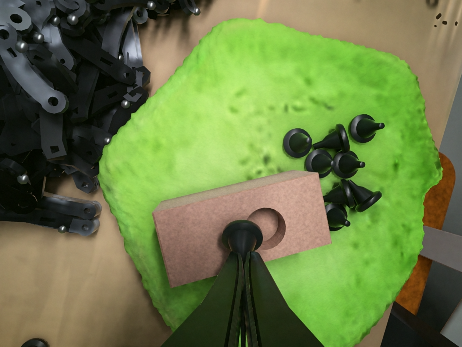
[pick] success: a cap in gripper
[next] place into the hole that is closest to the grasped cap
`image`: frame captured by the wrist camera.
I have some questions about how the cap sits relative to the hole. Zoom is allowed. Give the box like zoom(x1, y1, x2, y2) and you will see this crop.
zoom(170, 190, 320, 340)
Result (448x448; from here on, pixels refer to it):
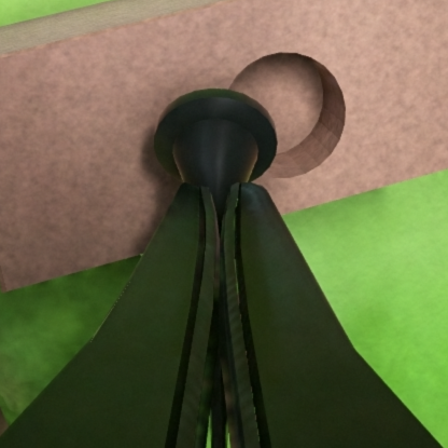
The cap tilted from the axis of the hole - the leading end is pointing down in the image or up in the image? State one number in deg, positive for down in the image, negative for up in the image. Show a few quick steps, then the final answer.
Leading end at (215, 130)
10 mm back along its center line: (215, 188)
If it were straight, that would be at (230, 154)
The difference has a component of 36.5 px down in the image
At about 8.31 px/mm, that's 36.5 / 8.31 = 4.4 mm
Its back end leans asin(4.4 / 10) = 26° that way, so its leading end points up in the image
Final answer: -26
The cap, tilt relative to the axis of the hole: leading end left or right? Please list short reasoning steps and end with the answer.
Leading end at (215, 130)
10 mm back along its center line: (215, 188)
If it were straight, that would be at (230, 154)
The difference has a component of 13.1 px left
At about 8.31 px/mm, that's 13.1 / 8.31 = 1.6 mm
Its back end leans asin(1.6 / 10) = 9° that way, so its leading end points right
Final answer: right
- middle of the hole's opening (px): (284, 115)
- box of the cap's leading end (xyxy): [155, 83, 276, 175]
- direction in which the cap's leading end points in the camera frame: [0.04, -0.49, 0.87]
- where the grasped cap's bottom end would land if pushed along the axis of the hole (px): (206, 117)
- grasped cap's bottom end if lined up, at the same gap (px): (297, 128)
